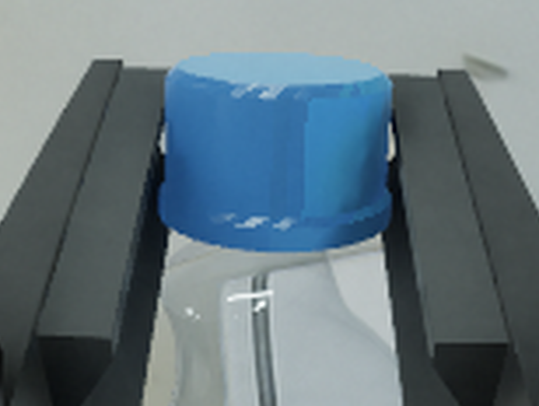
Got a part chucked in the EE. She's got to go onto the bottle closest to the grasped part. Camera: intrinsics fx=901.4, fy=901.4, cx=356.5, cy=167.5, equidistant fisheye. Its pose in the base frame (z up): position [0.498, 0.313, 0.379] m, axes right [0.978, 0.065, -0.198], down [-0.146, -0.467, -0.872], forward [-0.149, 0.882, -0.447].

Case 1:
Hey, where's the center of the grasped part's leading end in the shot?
(274,212)
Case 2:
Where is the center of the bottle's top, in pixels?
(240,263)
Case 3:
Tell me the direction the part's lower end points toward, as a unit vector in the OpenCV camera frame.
[-0.05, 0.96, 0.26]
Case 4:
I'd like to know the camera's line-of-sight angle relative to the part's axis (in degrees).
71.6 degrees
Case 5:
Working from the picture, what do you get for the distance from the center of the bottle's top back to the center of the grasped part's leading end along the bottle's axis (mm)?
8.1 mm
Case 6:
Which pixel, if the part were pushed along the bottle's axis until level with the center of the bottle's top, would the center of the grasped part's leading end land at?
(288,259)
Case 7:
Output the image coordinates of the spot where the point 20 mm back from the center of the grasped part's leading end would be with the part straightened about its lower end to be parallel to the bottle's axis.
(239,83)
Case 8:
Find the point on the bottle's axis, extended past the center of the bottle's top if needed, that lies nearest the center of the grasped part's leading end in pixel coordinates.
(226,217)
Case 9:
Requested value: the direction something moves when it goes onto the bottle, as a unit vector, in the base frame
[0.00, 0.00, -1.00]
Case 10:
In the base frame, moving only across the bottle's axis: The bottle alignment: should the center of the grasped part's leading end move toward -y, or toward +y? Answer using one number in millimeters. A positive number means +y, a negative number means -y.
0.5
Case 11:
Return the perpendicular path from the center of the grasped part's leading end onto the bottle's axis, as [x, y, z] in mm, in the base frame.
[-7.4, 0.5, 0.0]
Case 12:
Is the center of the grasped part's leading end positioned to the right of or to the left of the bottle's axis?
Right
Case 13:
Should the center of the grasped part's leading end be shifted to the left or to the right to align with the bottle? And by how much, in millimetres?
Left, 6.9 mm
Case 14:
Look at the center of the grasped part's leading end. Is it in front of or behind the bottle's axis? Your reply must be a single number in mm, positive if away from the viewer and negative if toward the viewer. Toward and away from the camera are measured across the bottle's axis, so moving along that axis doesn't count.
-2.8
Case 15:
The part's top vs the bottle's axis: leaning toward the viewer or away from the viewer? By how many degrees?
Away, 8.3 degrees
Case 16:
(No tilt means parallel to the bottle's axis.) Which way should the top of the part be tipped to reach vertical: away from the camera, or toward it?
toward
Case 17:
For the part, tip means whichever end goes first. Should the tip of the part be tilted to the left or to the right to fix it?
The tip should be tilted to the right.
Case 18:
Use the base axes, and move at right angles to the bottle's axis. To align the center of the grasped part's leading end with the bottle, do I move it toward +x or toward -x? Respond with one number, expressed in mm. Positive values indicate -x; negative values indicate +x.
7.4
